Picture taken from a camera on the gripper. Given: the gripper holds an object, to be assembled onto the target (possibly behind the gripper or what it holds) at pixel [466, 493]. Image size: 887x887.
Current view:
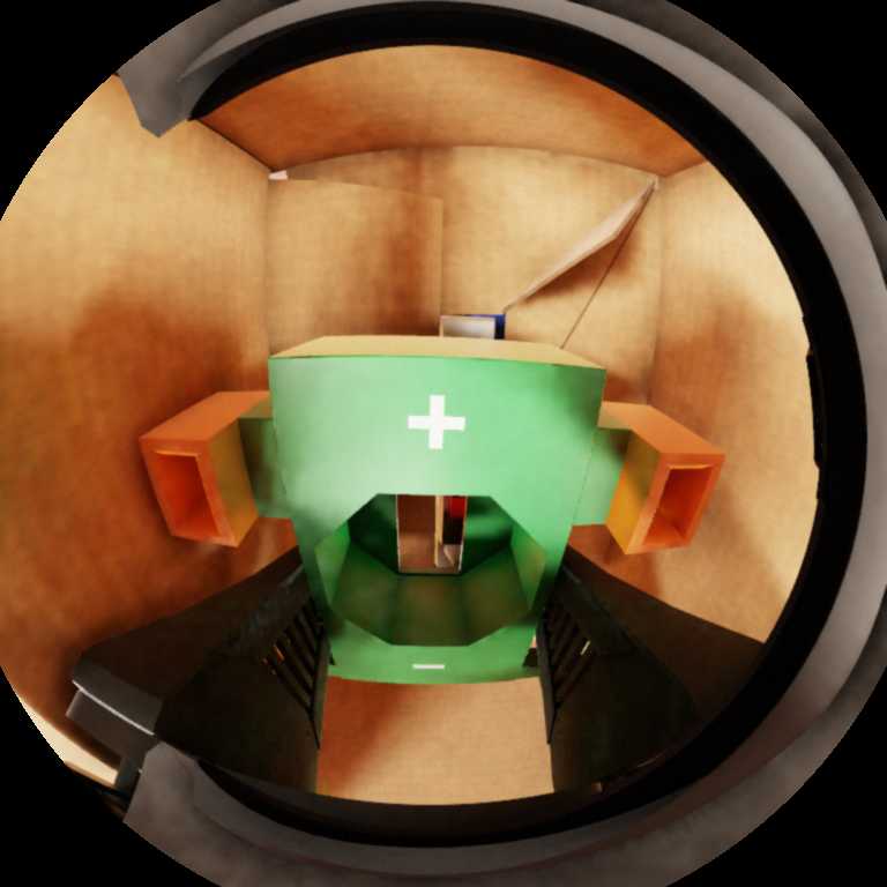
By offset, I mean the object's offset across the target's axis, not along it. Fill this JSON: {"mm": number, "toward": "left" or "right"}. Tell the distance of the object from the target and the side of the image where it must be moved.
{"mm": 11.0, "toward": "right"}
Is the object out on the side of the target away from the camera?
Yes
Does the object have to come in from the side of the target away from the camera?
Yes
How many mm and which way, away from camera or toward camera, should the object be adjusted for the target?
2.5 mm toward the camera.
